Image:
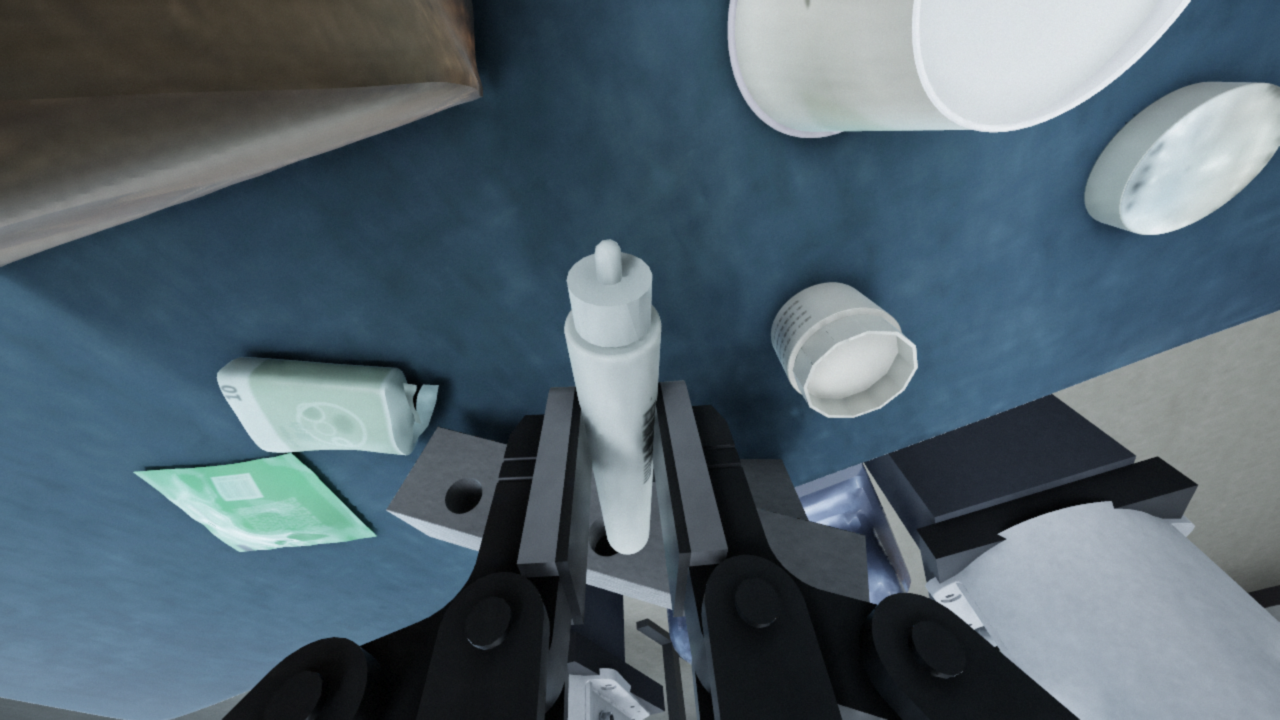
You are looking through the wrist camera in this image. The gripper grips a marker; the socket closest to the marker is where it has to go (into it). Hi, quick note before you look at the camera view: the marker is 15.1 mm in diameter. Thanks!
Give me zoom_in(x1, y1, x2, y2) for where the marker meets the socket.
zoom_in(500, 450, 690, 640)
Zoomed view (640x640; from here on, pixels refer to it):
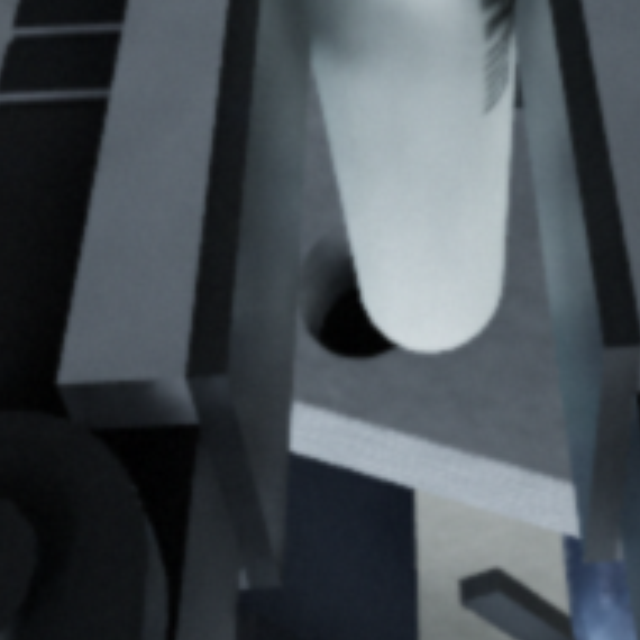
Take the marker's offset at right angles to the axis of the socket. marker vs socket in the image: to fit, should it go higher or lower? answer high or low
high
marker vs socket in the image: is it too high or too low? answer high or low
low
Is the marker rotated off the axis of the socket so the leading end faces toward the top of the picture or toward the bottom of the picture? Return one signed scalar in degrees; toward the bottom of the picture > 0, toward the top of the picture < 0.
+3
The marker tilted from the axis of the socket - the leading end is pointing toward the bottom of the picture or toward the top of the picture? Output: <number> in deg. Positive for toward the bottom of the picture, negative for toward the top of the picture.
+3
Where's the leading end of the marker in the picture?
(431, 277)
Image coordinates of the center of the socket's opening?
(361, 288)
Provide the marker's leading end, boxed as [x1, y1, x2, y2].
[359, 204, 502, 354]
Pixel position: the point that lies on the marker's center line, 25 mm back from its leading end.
(425, 192)
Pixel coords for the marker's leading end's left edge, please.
(359, 277)
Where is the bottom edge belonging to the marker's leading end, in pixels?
(429, 354)
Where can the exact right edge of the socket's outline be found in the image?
(426, 288)
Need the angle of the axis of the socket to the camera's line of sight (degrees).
14
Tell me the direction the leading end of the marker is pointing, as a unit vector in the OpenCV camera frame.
[0.00, 0.64, 0.77]
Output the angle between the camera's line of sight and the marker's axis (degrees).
17
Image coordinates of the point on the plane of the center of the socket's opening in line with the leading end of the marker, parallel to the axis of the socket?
(438, 348)
